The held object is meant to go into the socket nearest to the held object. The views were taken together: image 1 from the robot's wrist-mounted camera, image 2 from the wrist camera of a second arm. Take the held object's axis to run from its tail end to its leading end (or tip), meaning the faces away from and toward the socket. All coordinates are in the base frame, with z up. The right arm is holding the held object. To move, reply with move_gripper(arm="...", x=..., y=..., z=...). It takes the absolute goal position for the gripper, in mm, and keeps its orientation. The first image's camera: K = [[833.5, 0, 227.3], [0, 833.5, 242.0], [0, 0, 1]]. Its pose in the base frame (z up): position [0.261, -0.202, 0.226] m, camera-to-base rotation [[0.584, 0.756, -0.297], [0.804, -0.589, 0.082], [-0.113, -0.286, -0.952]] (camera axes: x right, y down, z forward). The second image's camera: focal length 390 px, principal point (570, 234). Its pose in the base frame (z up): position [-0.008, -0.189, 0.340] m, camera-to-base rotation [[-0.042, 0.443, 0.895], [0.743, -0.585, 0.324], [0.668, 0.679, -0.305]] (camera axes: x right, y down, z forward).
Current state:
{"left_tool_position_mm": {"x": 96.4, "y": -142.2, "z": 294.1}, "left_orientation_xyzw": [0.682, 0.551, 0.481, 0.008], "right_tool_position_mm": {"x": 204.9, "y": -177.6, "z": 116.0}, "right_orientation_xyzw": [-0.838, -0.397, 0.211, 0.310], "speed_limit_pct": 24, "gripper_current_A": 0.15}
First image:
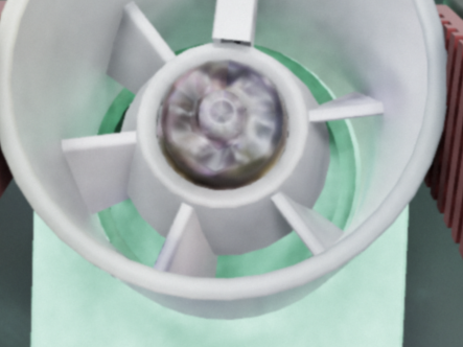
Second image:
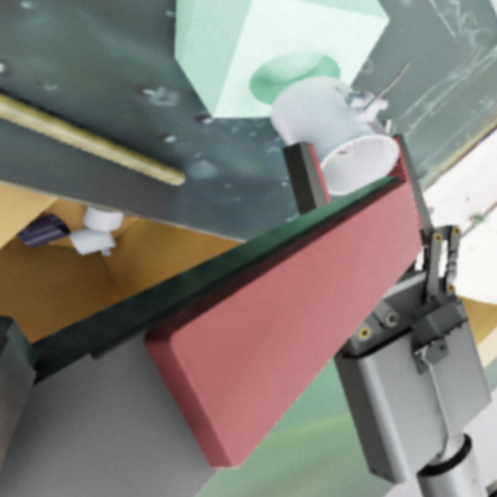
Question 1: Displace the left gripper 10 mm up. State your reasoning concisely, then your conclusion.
Now at {"x": 96.4, "y": -142.2, "z": 294.1}
Move by {"x": 0.0, "y": 0.0, "z": 10.0}
x: 96.4 + 0.0 = 96.4
y: -142.2 + 0.0 = -142.2
z: 294.1 + 10.0 = 304.1
Answer: move_gripper(arm="left", x=96.4, y=-142.2, z=304.1)
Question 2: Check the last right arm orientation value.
[-0.838, -0.397, 0.211, 0.310]
